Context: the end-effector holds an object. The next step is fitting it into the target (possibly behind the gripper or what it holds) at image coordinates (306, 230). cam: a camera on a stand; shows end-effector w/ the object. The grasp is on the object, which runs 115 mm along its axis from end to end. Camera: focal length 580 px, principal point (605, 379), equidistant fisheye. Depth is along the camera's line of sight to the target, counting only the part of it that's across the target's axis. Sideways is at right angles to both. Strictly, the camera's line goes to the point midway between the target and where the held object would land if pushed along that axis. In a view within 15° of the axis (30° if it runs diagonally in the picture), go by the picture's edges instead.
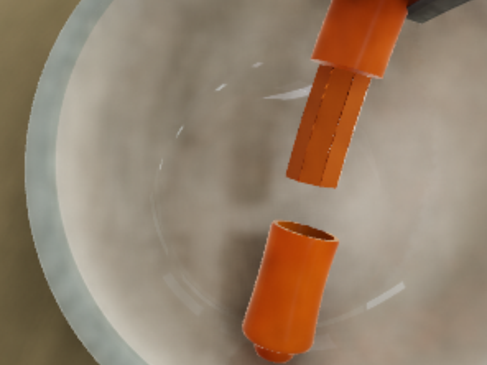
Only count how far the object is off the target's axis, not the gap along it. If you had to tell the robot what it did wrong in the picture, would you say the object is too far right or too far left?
I'd say it's too far left.

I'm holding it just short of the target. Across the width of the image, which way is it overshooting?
To the left.

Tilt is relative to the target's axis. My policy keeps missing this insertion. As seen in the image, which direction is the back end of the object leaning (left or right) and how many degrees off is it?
Left, 4 degrees

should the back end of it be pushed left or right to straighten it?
right

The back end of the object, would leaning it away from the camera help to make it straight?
Yes

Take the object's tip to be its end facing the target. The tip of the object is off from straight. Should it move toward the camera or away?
toward
